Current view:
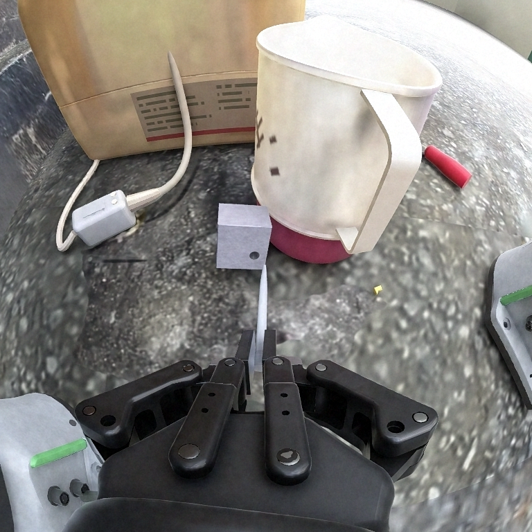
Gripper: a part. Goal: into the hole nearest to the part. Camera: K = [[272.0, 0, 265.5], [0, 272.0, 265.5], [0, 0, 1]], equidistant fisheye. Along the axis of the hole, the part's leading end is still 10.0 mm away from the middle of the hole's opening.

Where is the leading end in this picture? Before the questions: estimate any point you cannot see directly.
(264, 265)
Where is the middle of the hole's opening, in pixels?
(254, 255)
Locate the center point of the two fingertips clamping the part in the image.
(260, 344)
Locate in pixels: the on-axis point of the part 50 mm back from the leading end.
(262, 316)
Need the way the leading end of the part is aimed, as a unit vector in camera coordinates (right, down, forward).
[0.03, -0.69, 0.72]
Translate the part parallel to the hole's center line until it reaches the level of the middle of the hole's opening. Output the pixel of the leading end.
(263, 257)
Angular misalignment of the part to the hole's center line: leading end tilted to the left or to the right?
right
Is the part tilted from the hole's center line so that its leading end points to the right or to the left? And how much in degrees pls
right, 8°
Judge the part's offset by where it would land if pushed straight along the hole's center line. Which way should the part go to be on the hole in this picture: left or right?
left
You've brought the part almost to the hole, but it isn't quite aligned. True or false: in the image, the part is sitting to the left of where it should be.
False
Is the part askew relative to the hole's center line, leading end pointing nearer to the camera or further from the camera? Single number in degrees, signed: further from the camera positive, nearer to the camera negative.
-2
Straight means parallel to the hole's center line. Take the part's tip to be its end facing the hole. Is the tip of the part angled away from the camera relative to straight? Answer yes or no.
no
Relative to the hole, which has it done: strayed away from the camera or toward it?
away
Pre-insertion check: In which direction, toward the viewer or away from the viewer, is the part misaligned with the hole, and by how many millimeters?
Away from the viewer, 4 mm
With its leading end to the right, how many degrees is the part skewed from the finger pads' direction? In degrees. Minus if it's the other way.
1
